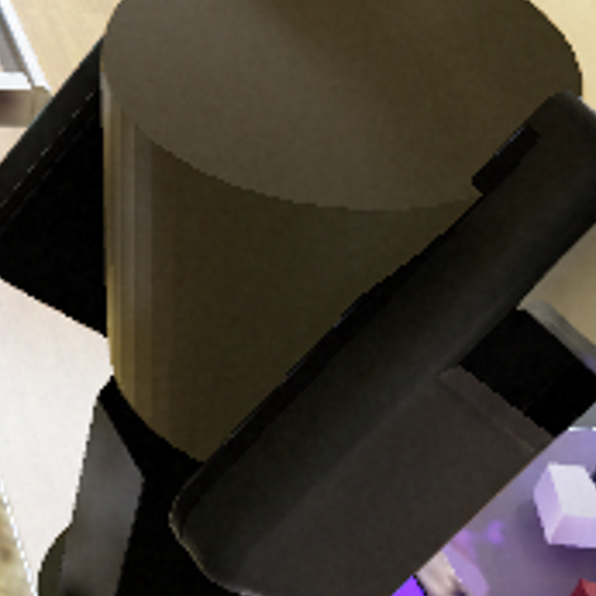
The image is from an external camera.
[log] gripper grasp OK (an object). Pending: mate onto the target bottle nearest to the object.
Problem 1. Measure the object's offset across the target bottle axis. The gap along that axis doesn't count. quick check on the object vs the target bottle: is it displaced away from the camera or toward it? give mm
away from the camera, 2.8 mm
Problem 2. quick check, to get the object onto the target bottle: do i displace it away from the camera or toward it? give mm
toward the camera, 2.8 mm
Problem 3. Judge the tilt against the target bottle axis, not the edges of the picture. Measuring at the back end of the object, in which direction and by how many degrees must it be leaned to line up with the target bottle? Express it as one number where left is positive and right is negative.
-8°
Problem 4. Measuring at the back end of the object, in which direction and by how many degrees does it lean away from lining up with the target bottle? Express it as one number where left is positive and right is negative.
+8°
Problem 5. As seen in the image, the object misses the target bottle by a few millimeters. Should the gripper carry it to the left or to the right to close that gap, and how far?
To the left, 2.0 mm
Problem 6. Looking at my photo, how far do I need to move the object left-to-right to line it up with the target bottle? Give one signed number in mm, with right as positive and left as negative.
-2.0 mm
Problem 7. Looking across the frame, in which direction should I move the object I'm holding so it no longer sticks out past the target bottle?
To the left.
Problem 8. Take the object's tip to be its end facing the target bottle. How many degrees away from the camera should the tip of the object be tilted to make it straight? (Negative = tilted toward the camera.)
-9°
